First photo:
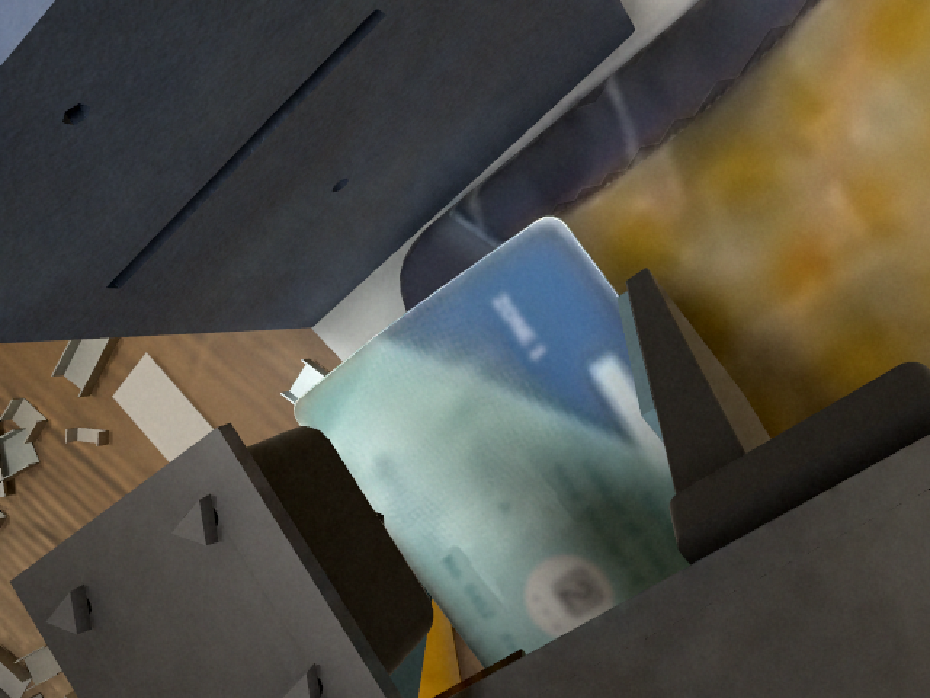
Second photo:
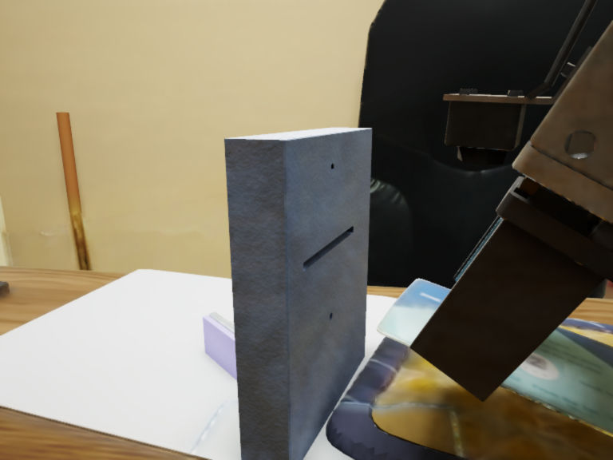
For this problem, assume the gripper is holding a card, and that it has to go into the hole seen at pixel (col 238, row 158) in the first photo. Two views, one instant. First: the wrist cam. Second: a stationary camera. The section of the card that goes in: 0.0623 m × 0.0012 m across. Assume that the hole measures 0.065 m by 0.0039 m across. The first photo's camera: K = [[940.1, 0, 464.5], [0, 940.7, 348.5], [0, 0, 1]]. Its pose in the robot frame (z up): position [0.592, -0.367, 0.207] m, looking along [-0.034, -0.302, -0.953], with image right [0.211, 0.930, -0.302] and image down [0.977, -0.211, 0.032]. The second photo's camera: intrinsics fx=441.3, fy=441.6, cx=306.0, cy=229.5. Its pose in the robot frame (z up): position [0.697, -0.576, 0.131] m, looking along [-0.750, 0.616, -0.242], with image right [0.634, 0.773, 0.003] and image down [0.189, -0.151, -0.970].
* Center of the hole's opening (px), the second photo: (331, 245)
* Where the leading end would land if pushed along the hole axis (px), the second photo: (331, 289)
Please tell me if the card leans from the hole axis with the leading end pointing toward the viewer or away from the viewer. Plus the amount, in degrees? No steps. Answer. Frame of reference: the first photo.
12° toward
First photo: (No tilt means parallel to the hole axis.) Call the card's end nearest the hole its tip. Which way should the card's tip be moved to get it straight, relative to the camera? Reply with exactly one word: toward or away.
away
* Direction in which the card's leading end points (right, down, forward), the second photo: [-0.86, -0.31, 0.40]
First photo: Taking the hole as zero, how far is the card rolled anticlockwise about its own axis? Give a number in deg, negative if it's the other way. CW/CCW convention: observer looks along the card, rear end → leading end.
+1
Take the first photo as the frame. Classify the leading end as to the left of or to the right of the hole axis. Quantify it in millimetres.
7.4 mm right
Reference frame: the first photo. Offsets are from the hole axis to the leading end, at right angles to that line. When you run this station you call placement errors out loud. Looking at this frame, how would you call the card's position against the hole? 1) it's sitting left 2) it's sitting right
2
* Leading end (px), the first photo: (409, 309)
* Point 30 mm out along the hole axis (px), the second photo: (394, 253)
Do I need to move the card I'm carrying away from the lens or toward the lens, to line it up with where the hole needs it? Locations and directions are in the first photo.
I need to move it toward the lens.
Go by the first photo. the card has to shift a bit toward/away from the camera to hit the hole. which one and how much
toward, 21.0 mm
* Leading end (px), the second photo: (396, 299)
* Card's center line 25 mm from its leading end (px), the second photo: (450, 321)
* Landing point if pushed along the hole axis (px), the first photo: (306, 175)
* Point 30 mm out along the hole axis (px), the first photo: (348, 302)
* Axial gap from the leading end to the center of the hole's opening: 31.8 mm
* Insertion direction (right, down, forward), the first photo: [-0.61, -0.78, 0.17]
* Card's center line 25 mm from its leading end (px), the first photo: (493, 421)
